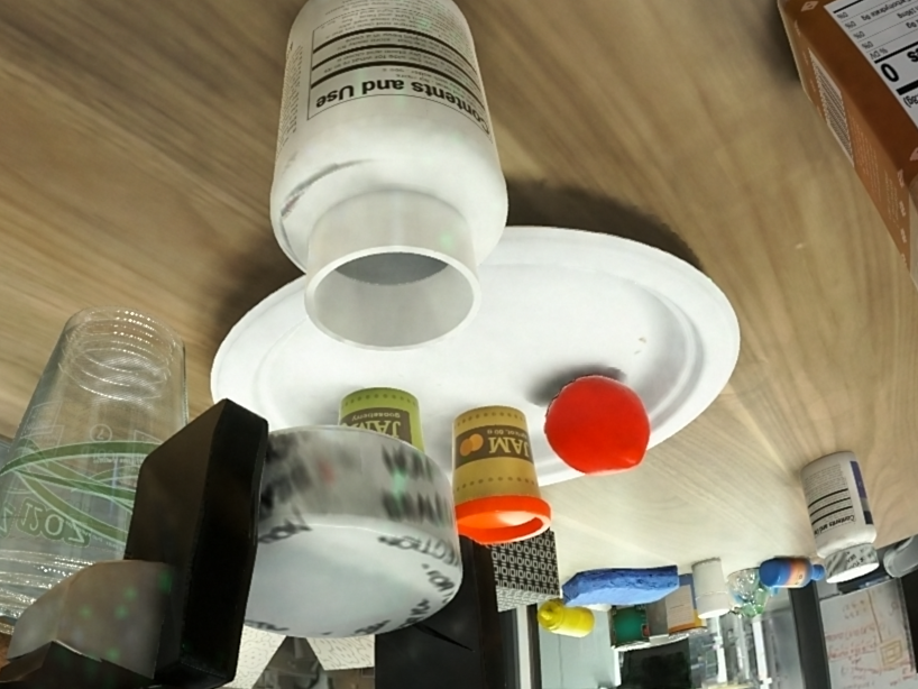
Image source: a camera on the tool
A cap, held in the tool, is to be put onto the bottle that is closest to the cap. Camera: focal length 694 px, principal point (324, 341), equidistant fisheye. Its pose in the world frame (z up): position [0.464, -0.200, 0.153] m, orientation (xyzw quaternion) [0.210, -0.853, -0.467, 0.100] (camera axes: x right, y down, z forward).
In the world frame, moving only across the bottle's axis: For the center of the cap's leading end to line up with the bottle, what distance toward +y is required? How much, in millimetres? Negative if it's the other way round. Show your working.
Move to the right ≈ 11.1 mm, along [-0.87, -0.49, 0.00]
Move away from the viewer ≈ -3.2 mm, along [-0.49, 0.87, 0.00]
y: 11.1 × -0.49 + -3.2 × 0.87 = -8.2 mm
Final answer: -8.2
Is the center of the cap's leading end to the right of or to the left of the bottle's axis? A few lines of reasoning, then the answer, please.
Leading end at (325, 497), bottle at (393, 304)
Gap along the axis ≈ 34.3 mm
Pushed straight on, it lands at (330, 315)
Its miss has a component of 62.6 px to the left
Scale that way ≈ 5.64 px/mm
Offset = 62.6 / 5.64 = 11.1 mm
Final answer: Left
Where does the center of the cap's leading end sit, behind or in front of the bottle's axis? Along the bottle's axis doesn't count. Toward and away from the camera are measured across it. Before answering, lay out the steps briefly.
Leading end at (325, 497), bottle at (393, 304)
Gap along the axis ≈ 34.3 mm
Pushed straight on, it lands at (330, 315)
Its miss has a component of 10.6 px away from the viewer
Scale that way ≈ 3.28 px/mm
Offset = 10.6 / 3.28 = 3.2 mm
Final answer: Behind
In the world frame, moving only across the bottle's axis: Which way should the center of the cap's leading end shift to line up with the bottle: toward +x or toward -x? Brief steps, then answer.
Move to the right ≈ 11.1 mm, along [-0.87, -0.49, 0.00]
Move away from the viewer ≈ -3.2 mm, along [-0.49, 0.87, 0.00]
x: 11.1 × -0.87 + -3.2 × -0.49 = -8.1 mm
Final answer: -x
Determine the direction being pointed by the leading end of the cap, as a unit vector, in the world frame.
[-0.09, 0.20, -0.98]
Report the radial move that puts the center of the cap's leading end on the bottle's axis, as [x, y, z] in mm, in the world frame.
[-8.0, -8.3, 0.0]
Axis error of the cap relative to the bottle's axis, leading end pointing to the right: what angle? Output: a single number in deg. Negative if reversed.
-1
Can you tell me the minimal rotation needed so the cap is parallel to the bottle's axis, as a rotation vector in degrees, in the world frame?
[-12, -5, 0]
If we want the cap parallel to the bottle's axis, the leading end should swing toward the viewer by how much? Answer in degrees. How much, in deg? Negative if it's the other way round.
13
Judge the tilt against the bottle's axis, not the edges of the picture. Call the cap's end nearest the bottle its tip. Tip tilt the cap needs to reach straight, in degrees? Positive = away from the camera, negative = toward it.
-13°
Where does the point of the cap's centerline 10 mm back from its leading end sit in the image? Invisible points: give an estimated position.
(325, 554)
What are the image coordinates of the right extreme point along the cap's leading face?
(450, 494)
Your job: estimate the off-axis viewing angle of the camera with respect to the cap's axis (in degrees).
57
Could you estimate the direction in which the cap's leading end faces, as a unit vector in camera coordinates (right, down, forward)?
[0.01, -0.70, 0.72]
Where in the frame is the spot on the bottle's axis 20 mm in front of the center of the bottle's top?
(396, 406)
